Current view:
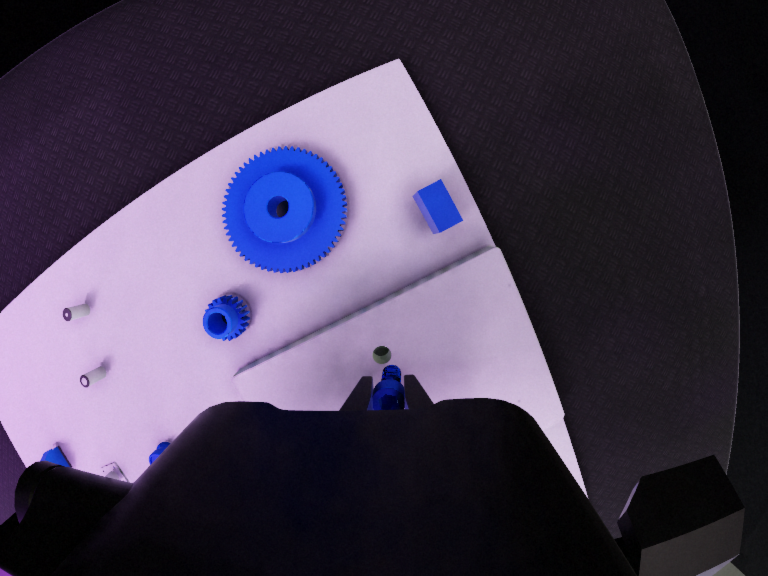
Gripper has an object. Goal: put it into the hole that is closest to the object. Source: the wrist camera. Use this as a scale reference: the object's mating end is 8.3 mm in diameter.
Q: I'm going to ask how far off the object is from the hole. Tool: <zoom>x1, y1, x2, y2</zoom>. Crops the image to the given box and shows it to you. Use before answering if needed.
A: <zoom>330, 310, 430, 410</zoom>
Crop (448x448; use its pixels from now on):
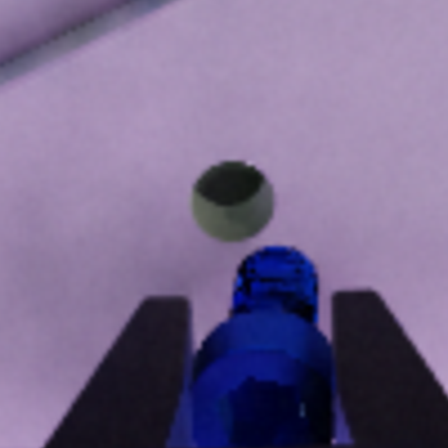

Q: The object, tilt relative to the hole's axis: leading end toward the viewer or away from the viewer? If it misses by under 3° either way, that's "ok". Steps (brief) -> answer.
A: If it were straight, the object would be seen about 19° from end-on
It's seen about 25° from end-on
Its tail end leans 25 - 19 = 6° away from the viewer, so its leading end points toward the viewer
Answer: Toward

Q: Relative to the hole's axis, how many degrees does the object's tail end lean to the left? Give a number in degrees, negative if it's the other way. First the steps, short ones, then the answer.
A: Leading end at [277, 281]
20 mm back along its center line: [264, 375]
If it were straight, that would be at [292, 353]
The difference has a component of 31.8 px to the left
At about 11.41 px/mm, that's 31.8 / 11.41 = 2.8 mm
Its tail end leans asin(2.8 / 20) = 8° that way, so its leading end points to the right
Answer: +8

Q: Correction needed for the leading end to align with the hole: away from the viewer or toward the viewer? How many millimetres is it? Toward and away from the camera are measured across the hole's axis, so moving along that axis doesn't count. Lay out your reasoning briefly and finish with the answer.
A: Leading end at [277, 281], hole at [232, 201]
Gap along the axis ≈ 19.0 mm
Pushed straight in, it lands at [265, 226]
Its miss has a component of 30.5 px away from the viewer
Scale that way ≈ 8.81 px/mm
Offset = 30.5 / 8.81 = 3.5 mm
Answer: Toward, 3.5 mm

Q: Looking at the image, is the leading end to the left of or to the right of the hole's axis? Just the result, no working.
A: Right

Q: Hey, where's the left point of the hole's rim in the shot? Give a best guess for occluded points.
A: [191, 209]

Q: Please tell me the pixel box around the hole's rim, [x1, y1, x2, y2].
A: [191, 161, 273, 241]

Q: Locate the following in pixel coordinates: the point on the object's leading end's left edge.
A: [235, 287]

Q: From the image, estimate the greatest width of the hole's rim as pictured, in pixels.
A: 83 px

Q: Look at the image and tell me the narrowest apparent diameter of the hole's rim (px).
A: 78 px

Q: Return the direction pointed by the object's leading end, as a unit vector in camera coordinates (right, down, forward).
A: [0.07, -0.21, 0.97]
